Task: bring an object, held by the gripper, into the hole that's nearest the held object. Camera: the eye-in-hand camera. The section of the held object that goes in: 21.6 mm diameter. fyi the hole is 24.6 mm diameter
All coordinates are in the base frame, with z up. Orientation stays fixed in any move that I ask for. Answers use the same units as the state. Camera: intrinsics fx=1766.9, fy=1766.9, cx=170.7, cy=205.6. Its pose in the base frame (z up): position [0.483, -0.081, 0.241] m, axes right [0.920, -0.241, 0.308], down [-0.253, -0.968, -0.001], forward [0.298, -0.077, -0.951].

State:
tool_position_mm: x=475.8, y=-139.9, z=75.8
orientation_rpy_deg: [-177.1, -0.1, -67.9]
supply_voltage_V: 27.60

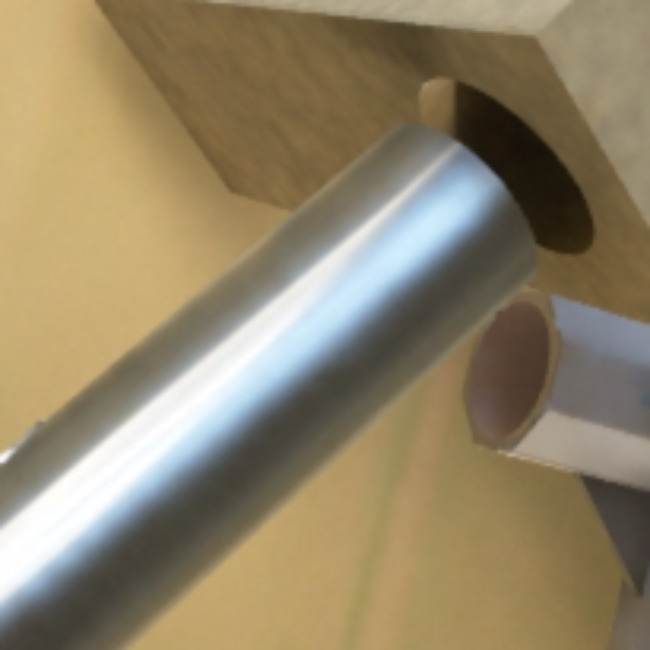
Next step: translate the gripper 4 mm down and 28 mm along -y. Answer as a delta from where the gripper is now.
x=0.0, y=-28.0, z=-4.0
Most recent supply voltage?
27.60 V
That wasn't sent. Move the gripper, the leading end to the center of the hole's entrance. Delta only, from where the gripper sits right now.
x=5.9, y=2.5, z=0.1
